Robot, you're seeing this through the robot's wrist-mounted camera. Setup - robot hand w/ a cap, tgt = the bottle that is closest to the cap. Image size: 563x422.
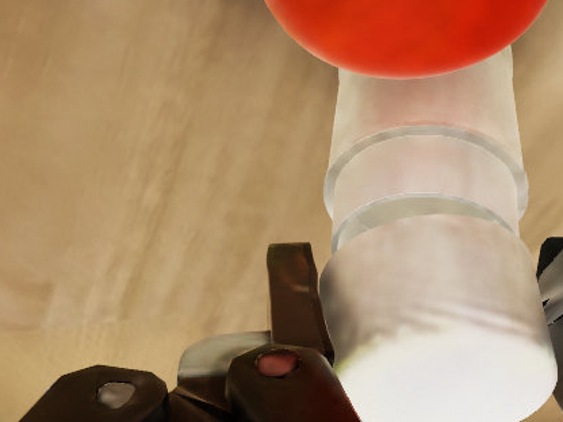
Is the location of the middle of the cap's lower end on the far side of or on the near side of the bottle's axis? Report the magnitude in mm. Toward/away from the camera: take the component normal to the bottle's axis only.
0.4 mm to the near side
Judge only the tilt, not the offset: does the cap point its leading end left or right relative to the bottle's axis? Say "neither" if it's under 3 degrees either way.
Left
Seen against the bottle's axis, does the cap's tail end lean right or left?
Right
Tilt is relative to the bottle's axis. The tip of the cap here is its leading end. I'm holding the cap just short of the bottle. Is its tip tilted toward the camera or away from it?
Toward the camera.
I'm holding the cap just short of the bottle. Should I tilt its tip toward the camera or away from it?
Away from the camera.
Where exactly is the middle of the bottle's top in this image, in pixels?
(423, 255)
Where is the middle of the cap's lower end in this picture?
(424, 280)
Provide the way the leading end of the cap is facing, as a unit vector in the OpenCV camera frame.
[0.00, -0.75, 0.66]
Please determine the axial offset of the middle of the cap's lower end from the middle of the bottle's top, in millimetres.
5.3
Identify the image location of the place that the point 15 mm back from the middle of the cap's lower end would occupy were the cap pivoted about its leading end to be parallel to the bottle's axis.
(422, 362)
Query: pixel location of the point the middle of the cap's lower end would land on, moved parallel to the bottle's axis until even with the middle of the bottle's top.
(424, 253)
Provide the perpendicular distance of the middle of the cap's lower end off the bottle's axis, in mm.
0.4
